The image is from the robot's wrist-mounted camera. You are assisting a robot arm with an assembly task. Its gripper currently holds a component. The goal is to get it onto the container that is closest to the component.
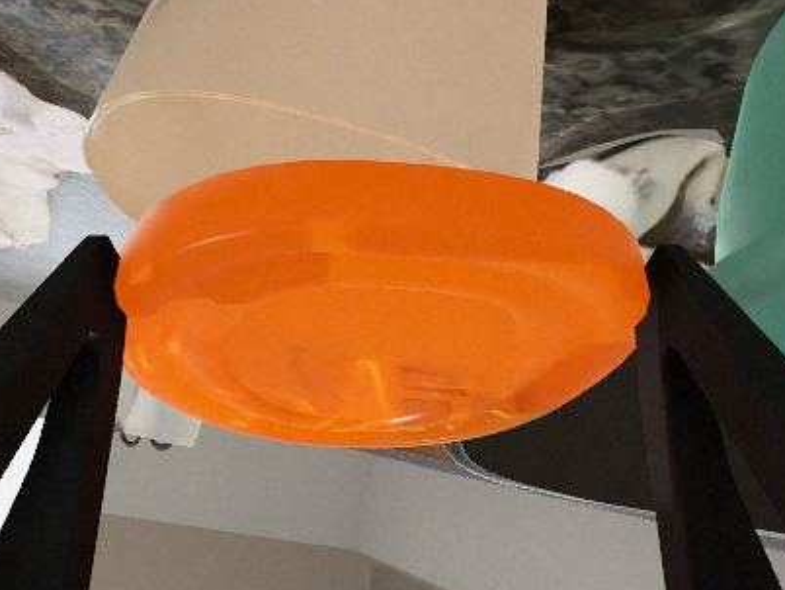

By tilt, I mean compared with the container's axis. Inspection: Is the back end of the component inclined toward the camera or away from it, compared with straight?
The back end is inclined 12.7° toward the camera.

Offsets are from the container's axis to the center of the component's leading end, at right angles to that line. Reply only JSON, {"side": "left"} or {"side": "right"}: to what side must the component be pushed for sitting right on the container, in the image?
{"side": "left"}

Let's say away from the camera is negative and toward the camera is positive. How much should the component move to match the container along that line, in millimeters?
+2.8 mm

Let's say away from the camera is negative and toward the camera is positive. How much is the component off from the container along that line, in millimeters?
-2.8 mm

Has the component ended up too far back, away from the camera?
Yes

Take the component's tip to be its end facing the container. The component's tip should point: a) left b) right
b
